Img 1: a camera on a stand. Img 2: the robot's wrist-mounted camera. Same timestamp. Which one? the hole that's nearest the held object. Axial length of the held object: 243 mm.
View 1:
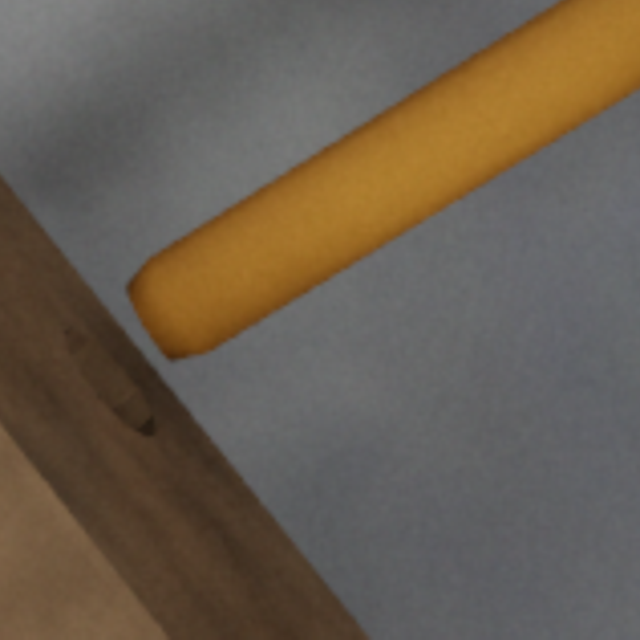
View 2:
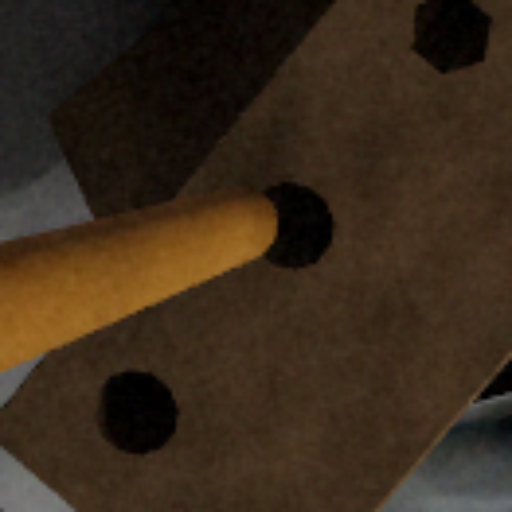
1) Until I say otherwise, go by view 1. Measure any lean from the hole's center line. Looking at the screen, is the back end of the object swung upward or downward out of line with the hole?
downward

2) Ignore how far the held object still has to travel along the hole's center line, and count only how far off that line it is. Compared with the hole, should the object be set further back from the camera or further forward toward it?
Further forward

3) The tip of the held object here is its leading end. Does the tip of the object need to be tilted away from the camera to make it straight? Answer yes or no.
yes

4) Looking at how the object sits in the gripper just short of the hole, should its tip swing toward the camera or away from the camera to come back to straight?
Its tip should swing 5° away from the camera.

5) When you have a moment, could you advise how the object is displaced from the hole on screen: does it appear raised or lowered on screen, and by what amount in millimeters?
Raised, 1 mm
